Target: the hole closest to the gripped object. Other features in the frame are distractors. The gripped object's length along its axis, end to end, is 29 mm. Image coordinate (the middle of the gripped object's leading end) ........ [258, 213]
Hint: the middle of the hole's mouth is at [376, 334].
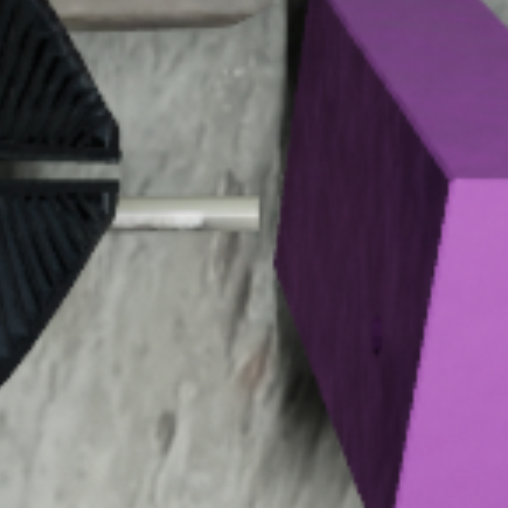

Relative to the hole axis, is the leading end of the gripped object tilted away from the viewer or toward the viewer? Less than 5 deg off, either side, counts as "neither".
Toward
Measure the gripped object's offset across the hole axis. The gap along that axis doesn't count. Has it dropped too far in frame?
No
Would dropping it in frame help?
Yes
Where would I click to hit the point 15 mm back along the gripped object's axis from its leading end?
[143, 214]
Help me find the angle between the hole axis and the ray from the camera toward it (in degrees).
74 deg
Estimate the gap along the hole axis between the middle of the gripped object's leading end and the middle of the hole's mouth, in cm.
1.66 cm
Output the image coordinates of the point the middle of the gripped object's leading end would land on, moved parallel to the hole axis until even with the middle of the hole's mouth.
[377, 214]
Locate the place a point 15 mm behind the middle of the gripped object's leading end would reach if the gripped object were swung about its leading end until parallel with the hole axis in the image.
[143, 212]
